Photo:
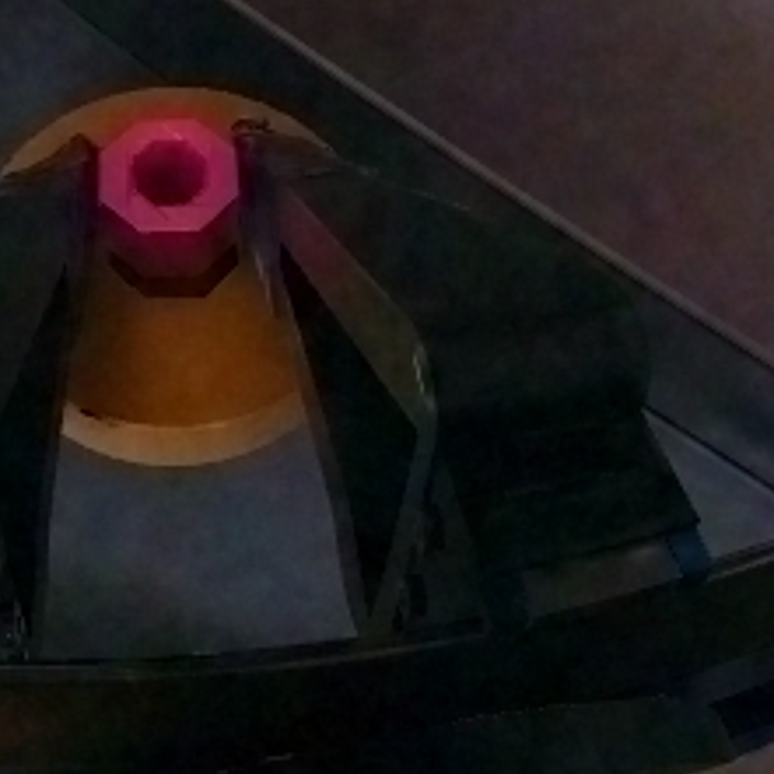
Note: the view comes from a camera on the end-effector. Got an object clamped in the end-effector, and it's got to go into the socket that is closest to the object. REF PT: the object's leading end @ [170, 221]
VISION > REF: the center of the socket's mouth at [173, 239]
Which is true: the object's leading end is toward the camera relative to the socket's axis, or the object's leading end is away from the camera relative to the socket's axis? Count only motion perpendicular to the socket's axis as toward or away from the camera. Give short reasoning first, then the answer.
Leading end at [170, 221], socket at [173, 239]
Gap along the axis ≈ 2.4 mm
Pushed straight in, it lands at [170, 229]
Its miss has a component of 9.6 px away from the camera
Scale that way ≈ 5.38 px/mm
Offset = 9.6 / 5.38 = 1.8 mm
Answer: away
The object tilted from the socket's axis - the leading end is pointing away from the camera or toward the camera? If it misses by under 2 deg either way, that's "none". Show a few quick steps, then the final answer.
Leading end at [170, 221]
10 mm back along its center line: [169, 184]
If it were straight, that would be at [169, 184]
The difference has a component of 0.1 px toward the camera
At about 5.56 px/mm, that's 0.1 / 5.56 = 0.0 mm
Its rear end leans asin(0.0 / 10) = 0° that way
Answer: none
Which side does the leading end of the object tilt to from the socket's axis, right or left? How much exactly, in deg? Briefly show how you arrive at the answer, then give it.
Leading end at [170, 221]
10 mm back along its center line: [169, 184]
If it were straight, that would be at [169, 184]
The difference has a component of 0.2 px left
At about 6.82 px/mm, that's 0.2 / 6.82 = 0.0 mm
Its rear end leans asin(0.0 / 10) = 0° that way
Answer: 0 deg
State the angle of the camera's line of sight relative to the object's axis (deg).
33 deg
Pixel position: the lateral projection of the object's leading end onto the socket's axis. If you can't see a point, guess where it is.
[173, 231]
